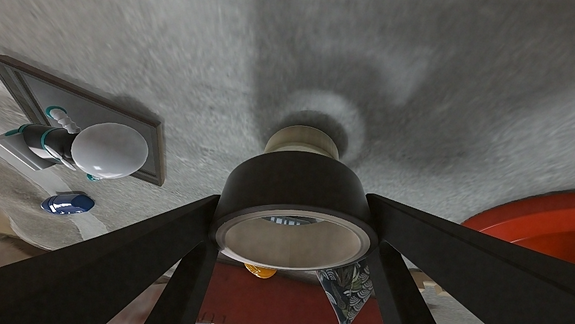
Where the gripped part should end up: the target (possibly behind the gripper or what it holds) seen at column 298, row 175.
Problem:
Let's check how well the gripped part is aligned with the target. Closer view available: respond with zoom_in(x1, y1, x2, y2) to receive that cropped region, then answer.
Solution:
zoom_in(160, 70, 400, 310)
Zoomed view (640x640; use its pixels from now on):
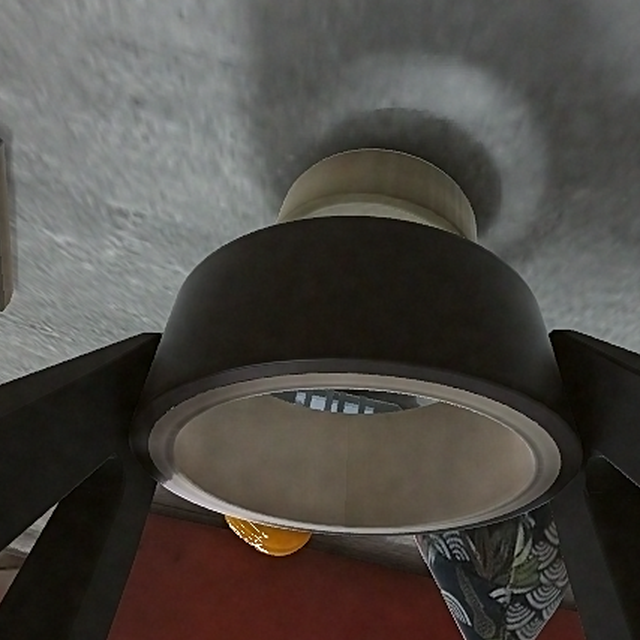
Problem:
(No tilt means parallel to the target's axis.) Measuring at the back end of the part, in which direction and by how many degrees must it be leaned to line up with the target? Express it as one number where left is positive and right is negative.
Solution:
+6.0°
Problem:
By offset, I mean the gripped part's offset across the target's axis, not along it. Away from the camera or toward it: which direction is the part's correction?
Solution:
Toward the camera.
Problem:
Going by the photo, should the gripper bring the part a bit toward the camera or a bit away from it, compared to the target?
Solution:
A bit toward the camera, 1.8 mm.
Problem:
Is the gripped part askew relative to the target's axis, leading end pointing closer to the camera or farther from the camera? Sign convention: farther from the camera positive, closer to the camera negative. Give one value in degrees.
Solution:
-1.5
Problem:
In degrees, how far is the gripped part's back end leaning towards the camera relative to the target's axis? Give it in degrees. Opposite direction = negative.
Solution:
-1.5
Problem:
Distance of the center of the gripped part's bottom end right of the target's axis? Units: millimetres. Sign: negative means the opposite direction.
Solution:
-0.6
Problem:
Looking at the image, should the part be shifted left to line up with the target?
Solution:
No
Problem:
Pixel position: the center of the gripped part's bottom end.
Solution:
[354, 346]
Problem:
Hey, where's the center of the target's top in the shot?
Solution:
[369, 281]
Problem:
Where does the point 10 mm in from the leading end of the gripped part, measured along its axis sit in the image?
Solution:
[352, 416]
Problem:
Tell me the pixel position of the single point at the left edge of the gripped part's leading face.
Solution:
[177, 333]
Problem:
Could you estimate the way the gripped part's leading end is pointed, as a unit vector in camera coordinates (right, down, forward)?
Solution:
[0.05, -0.71, 0.71]
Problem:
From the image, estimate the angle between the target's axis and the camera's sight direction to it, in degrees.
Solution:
47.5
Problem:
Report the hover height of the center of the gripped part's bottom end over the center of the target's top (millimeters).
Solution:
10.8
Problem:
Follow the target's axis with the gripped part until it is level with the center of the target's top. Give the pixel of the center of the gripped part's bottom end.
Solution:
[363, 288]
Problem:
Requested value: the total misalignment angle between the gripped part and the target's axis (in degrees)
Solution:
6.2
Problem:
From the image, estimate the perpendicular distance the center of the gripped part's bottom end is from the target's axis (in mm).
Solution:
1.9
